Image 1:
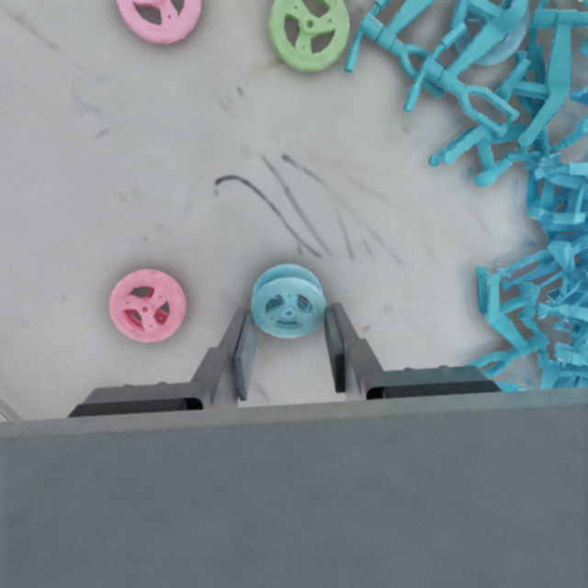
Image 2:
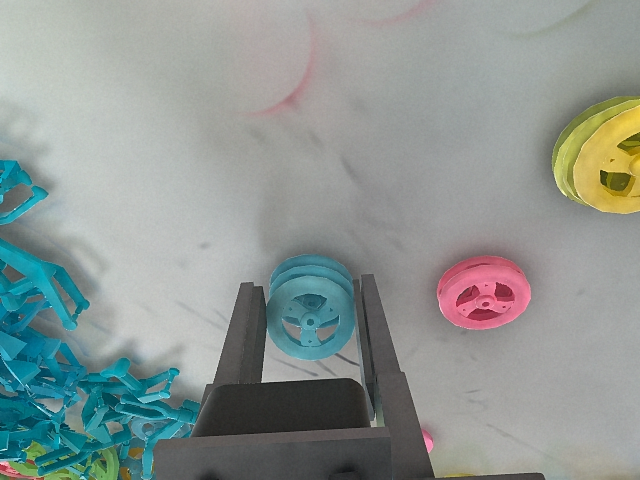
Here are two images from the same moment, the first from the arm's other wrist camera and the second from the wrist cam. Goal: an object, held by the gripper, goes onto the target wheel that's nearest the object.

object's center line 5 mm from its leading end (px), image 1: (288, 313)
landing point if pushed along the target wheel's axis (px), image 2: (311, 303)
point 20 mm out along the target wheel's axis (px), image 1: (290, 314)
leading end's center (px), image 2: (310, 315)

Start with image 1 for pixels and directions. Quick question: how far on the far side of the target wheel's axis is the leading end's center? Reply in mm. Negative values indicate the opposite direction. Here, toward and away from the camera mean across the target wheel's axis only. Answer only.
1

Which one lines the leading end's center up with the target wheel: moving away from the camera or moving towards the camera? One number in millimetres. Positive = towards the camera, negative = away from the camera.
1
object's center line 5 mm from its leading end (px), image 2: (310, 322)
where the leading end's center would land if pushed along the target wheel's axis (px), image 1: (288, 301)
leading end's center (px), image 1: (288, 305)
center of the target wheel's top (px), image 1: (287, 300)

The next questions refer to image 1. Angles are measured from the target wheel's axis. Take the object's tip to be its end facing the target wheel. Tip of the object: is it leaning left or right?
Right.

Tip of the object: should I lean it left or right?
Left.
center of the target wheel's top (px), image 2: (311, 304)

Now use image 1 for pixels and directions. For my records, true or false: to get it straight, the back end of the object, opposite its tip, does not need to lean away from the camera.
True

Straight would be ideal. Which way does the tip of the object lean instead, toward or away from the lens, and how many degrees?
Toward the lens, 23°
